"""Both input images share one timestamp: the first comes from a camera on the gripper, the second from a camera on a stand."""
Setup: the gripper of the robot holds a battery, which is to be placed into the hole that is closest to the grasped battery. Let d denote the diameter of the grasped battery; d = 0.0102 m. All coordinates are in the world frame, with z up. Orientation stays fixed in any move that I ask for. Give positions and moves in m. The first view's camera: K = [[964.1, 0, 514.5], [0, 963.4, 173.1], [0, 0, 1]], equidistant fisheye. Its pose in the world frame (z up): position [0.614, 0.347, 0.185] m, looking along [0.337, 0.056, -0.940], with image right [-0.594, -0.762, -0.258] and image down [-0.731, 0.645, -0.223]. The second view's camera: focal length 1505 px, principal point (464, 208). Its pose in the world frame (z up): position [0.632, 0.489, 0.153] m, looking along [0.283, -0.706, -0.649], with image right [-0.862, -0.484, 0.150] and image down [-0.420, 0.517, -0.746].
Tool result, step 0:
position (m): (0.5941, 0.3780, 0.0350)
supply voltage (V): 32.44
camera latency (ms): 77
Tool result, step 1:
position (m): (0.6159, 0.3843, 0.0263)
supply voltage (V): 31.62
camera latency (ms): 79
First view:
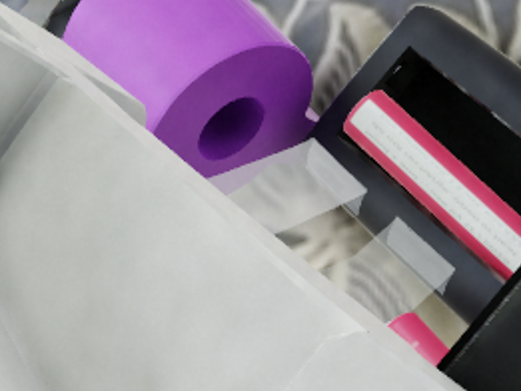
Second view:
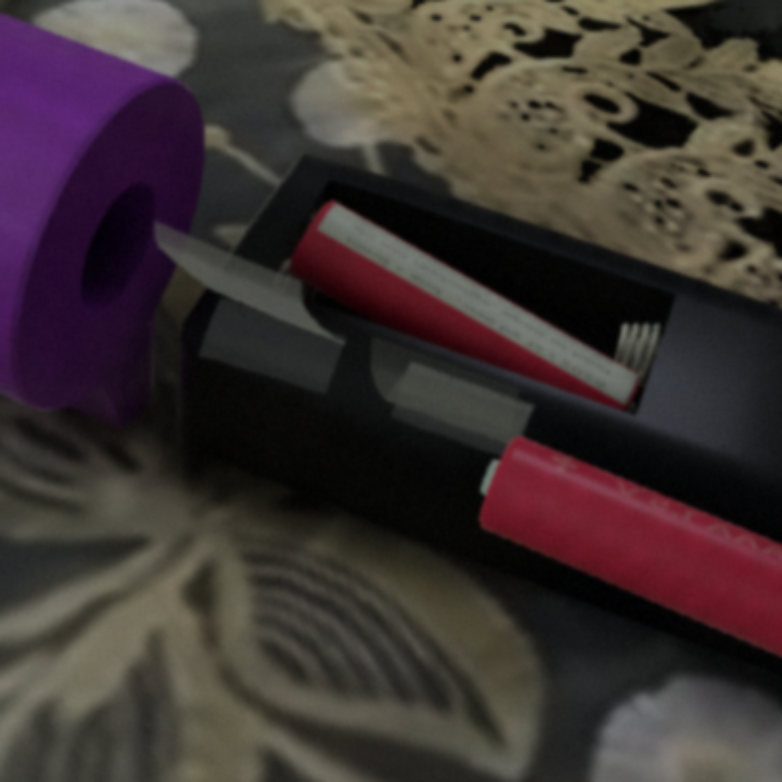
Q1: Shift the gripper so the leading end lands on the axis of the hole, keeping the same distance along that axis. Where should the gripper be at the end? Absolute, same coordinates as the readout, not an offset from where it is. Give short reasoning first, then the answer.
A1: Now at (0.6159, 0.3843, 0.0263)
Move by (0.0006, -0.0046, 0.0064)
x: 0.6159 + 0.0006 = 0.6165
y: 0.3843 - 0.0046 = 0.3797
z: 0.0263 + 0.0064 = 0.0327
So: (0.6165, 0.3797, 0.0327)
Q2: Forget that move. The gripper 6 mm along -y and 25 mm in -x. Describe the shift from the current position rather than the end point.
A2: (-0.0250, -0.0060, 0.0000)
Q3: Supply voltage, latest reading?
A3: 31.62 V
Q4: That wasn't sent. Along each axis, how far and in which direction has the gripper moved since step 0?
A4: (0.0218, 0.0063, -0.0087)
